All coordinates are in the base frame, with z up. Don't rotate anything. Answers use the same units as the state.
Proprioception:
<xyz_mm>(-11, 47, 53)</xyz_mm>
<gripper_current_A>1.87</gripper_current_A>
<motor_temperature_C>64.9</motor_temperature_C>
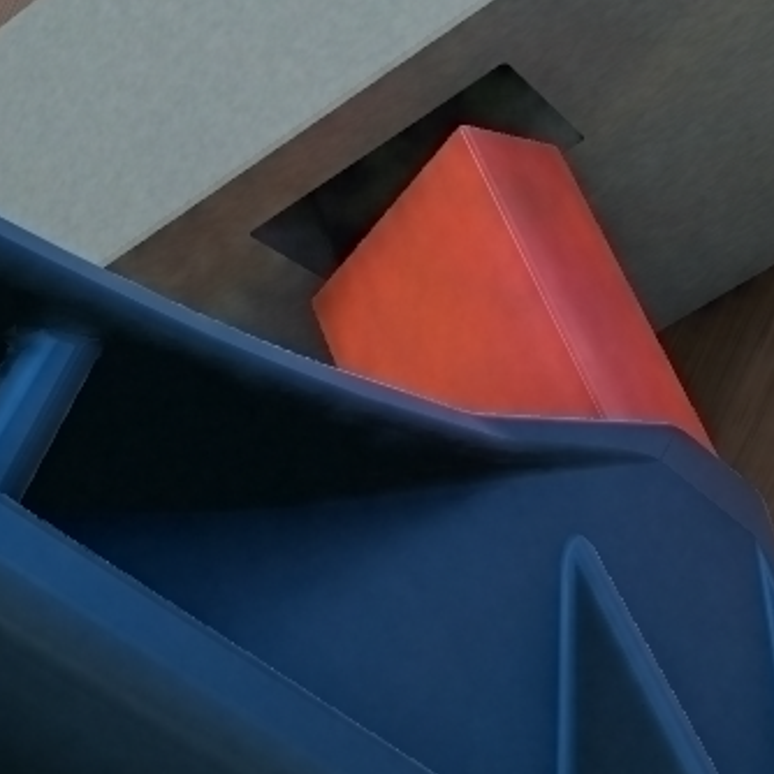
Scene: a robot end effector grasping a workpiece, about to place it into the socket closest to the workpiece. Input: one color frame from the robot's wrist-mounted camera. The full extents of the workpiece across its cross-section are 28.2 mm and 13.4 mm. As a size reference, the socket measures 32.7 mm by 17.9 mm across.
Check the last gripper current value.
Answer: 1.87 A

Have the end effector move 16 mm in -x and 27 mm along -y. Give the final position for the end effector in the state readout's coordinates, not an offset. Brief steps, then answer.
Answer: Now at (-11, 47, 53)
Move by (-16, -27, 0)
x: -11 - 16 = -27
y: 47 - 27 = 20
z: 53 + 0 = 53
Final answer: (-27, 20, 53)
